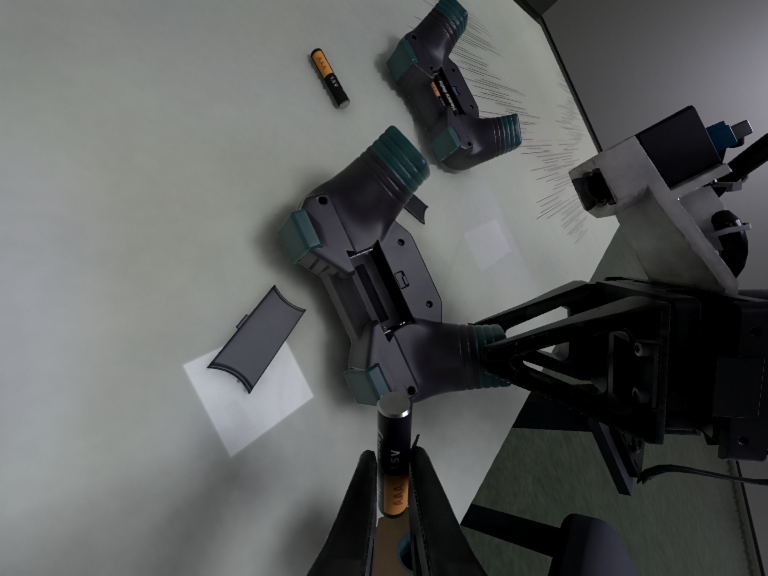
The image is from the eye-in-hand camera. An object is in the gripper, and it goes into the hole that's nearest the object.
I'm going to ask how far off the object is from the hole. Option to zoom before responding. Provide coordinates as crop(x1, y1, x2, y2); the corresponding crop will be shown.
crop(280, 356, 500, 576)
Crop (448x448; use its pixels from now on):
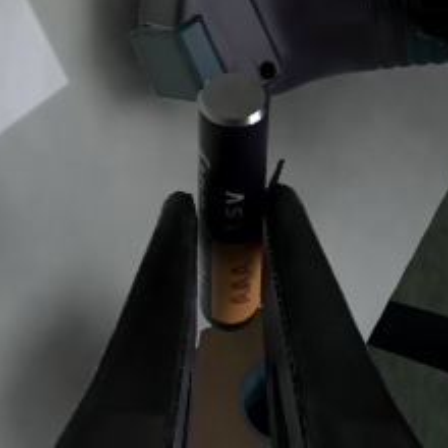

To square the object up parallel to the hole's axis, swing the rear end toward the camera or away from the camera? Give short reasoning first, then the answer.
Leading end at (229, 304)
30 mm back along its center line: (232, 171)
If it were straight, that would be at (230, 176)
The difference has a component of 5.4 px away from the camera
At about 5.92 px/mm, that's 5.4 / 5.92 = 0.9 mm
Its rear end leans asin(0.9 / 30) = 2° that way, so its leading end points toward the camera
So: toward

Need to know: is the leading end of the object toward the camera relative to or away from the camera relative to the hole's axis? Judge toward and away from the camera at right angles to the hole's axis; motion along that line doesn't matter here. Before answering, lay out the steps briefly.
Leading end at (229, 304), hole at (274, 399)
Gap along the axis ≈ 19.5 mm
Pushed straight in, it lands at (228, 372)
Its miss has a component of 21.1 px away from the camera
Scale that way ≈ 6.72 px/mm
Offset = 21.1 / 6.72 = 3.1 mm
So: away

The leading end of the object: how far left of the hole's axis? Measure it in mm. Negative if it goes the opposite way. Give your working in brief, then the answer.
Leading end at (229, 304), hole at (274, 399)
Gap along the axis ≈ 19.5 mm
Pushed straight in, it lands at (228, 372)
Its miss has a component of 46.7 px left
Scale that way ≈ 5.74 px/mm
Offset = 46.7 / 5.74 = 8.1 mm
So: 8.1

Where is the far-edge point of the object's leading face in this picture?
(231, 275)

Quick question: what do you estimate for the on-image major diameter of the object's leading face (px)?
62

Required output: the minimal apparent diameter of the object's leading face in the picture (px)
59

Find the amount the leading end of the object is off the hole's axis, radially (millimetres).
8.7
